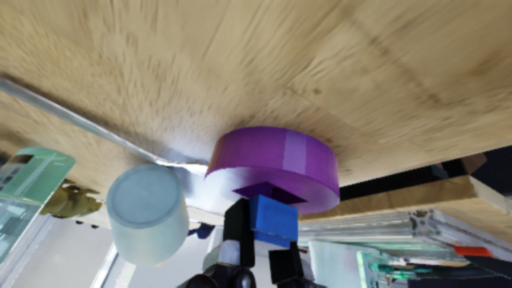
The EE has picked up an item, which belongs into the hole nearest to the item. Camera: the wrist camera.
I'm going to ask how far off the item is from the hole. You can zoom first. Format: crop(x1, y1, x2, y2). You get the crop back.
crop(200, 118, 370, 288)
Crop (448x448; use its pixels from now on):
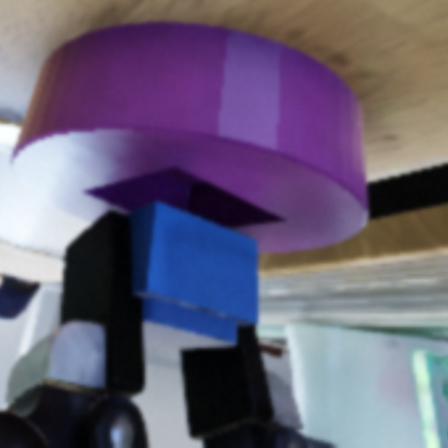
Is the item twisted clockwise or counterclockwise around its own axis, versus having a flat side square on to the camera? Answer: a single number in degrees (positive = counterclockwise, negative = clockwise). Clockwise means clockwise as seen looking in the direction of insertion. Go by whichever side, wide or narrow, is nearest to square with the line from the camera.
-35.5
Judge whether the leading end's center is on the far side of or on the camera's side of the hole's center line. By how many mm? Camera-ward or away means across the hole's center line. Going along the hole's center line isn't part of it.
far side, 12.0 mm
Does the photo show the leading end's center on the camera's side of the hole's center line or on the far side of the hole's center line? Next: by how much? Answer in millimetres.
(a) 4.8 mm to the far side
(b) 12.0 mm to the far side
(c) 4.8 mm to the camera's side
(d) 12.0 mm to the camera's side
b
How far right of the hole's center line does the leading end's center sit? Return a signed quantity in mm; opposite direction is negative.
-1.7
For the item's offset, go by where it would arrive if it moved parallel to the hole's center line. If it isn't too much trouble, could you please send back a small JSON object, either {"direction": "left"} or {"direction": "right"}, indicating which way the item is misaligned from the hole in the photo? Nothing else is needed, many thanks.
{"direction": "left"}
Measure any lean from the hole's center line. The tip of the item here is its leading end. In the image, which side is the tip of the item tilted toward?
Left
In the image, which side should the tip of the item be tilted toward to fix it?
Right
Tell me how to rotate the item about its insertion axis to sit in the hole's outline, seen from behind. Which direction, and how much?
Clockwise, 4.7 degrees
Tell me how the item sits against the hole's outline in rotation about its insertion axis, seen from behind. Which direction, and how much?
Counterclockwise, 4.7 degrees
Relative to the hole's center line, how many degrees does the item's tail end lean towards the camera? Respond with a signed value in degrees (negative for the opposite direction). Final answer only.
4.6
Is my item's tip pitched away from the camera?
Yes.
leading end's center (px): [169, 234]
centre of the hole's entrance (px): [180, 205]
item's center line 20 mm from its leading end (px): [161, 319]
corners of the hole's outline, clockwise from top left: [79, 191], [175, 166], [288, 220], [184, 233]
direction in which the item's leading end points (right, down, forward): [0.12, -0.80, 0.59]
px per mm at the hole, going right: 4.1
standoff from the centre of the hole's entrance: 4.4 mm
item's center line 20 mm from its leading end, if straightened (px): [157, 319]
